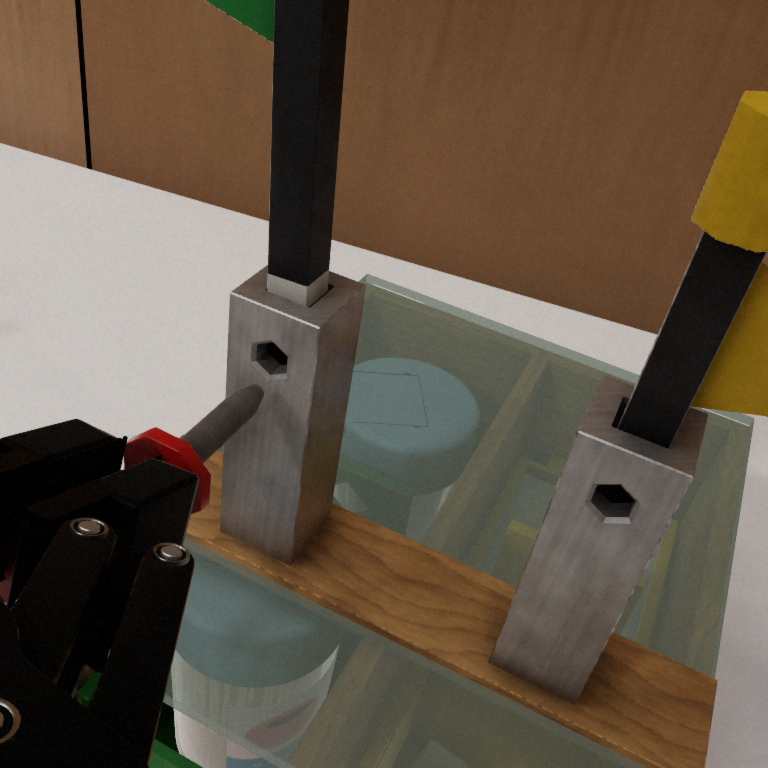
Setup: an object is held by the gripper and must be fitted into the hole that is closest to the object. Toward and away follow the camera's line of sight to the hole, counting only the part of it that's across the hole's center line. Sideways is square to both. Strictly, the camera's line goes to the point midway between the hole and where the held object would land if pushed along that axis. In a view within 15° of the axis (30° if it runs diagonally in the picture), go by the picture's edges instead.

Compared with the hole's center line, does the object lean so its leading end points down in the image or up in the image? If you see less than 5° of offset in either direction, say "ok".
ok

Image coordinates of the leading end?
(257, 391)

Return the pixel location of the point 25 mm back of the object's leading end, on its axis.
(179, 462)

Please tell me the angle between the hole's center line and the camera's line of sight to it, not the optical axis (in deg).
45°

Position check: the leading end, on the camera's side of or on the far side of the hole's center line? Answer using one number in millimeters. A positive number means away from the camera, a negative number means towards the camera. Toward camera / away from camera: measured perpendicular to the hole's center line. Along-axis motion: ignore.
3.8

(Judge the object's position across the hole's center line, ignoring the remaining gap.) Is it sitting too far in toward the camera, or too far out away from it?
Too far out away from it

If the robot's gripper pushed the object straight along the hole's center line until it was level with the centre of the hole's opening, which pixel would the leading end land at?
(269, 379)

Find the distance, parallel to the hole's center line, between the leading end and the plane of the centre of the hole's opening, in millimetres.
4.5 mm

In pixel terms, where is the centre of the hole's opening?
(269, 360)
